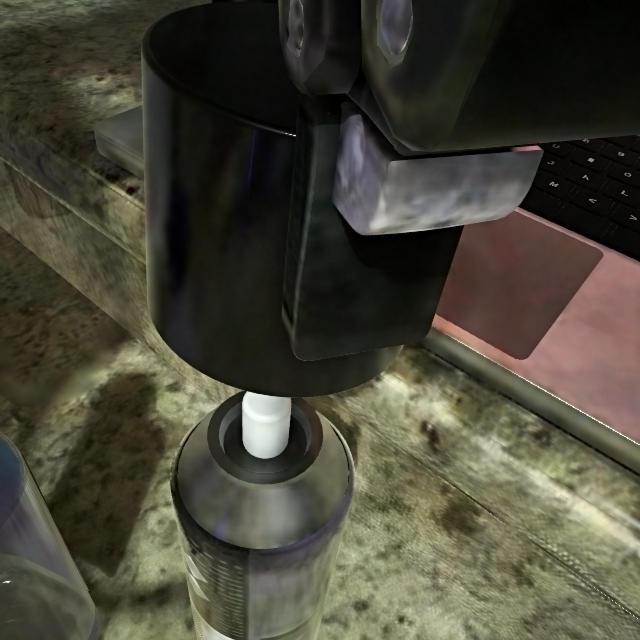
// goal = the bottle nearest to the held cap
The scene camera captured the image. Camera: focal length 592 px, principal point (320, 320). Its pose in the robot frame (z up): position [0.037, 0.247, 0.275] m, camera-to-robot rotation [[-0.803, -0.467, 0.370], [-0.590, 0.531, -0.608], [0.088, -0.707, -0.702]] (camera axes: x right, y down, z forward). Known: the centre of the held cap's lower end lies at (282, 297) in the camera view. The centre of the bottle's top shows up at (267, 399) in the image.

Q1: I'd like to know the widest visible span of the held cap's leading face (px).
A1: 263 px
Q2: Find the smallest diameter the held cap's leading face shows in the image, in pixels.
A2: 172 px
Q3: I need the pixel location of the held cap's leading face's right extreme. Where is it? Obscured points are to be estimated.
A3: (407, 311)
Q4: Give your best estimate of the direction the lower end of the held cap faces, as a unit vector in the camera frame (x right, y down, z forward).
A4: [-0.17, 0.73, 0.67]
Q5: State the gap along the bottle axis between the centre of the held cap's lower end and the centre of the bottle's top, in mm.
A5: 35.7 mm
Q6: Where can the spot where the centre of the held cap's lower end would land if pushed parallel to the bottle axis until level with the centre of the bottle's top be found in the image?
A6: (275, 405)
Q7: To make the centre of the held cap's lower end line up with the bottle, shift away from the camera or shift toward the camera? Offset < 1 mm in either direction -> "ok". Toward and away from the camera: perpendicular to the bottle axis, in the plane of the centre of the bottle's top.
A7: Away
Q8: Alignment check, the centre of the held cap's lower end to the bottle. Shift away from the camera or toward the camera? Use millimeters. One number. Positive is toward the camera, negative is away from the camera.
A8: -1.8
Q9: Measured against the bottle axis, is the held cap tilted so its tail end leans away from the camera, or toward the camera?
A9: Away
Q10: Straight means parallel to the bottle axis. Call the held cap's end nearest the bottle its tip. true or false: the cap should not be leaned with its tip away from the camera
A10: false
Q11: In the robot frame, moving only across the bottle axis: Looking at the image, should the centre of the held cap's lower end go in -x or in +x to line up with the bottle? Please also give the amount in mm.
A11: +x, 2.8 mm
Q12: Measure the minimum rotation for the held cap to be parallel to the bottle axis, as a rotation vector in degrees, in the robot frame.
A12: [-5, 3, 0]
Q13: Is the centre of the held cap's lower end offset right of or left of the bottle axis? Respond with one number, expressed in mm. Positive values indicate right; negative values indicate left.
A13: 2.2
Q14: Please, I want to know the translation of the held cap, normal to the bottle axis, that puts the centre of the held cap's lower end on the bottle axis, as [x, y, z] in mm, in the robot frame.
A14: [2.8, -0.2, 0.0]
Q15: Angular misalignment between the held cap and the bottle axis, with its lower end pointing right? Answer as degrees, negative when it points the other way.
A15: -5
